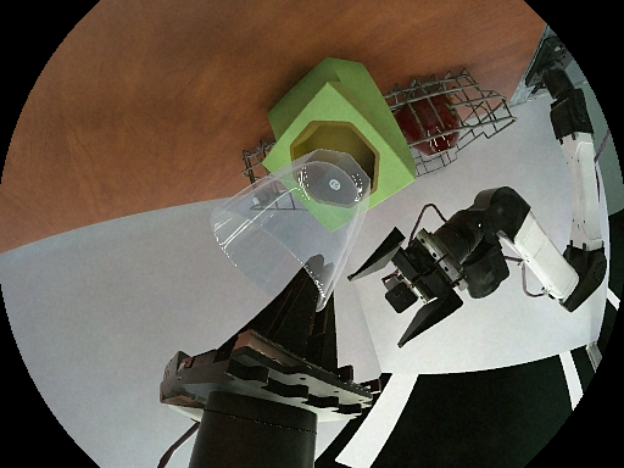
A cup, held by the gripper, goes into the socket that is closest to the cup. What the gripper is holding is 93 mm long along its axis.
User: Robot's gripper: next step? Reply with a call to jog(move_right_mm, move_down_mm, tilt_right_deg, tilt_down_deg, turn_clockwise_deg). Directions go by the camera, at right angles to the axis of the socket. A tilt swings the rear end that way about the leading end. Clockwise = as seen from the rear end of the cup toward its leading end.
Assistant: jog(-7.7, -9.3, 8, -7, 0)
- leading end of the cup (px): [335, 183]
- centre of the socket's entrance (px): [332, 166]
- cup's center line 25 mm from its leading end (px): [320, 200]
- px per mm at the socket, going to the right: 1.1
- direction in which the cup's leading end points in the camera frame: [0.52, -0.65, 0.56]
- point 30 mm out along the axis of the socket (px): [318, 180]
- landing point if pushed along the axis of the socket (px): [340, 177]
